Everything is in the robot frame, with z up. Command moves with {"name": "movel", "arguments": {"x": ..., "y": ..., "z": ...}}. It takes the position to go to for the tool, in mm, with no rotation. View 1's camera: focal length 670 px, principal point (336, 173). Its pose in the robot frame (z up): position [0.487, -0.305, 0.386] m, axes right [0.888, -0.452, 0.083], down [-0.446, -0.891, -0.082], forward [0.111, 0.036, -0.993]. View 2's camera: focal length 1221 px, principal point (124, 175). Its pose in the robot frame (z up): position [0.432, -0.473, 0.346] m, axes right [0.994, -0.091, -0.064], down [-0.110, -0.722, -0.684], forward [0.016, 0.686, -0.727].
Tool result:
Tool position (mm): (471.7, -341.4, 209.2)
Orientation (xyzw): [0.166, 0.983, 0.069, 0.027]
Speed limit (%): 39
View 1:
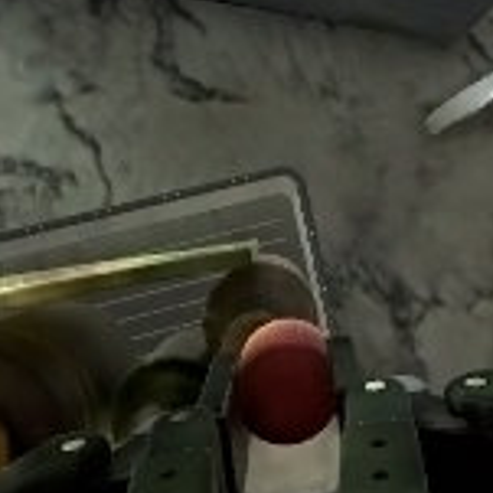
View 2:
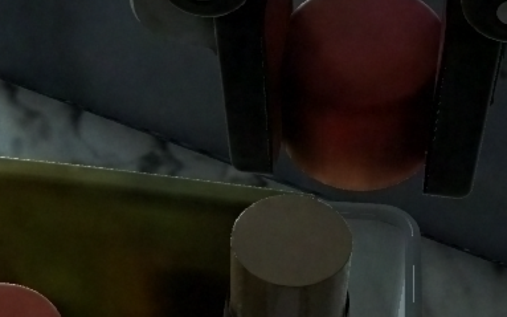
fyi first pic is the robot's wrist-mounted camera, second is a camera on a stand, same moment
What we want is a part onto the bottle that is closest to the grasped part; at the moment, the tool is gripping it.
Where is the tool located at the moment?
(471.7, -341.4, 209.2)
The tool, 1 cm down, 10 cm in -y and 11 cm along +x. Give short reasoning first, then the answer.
Now at (471.7, -341.4, 209.2)
Move by (110.0, -100.0, -10.0)
x: 471.7 + 110.0 = 581.7
y: -341.4 - 100.0 = -441.4
z: 209.2 - 10.0 = 199.2
So: {"name": "movel", "arguments": {"x": 581.7, "y": -441.4, "z": 199.2}}
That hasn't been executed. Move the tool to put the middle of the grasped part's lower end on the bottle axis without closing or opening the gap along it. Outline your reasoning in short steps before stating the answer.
Now at (471.7, -341.4, 209.2)
Move by (-9.4, 1.9, 0.0)
x: 471.7 - 9.4 = 462.3
y: -341.4 + 1.9 = -339.5
z: 209.2 + 0.0 = 209.2
So: {"name": "movel", "arguments": {"x": 462.3, "y": -339.5, "z": 209.2}}
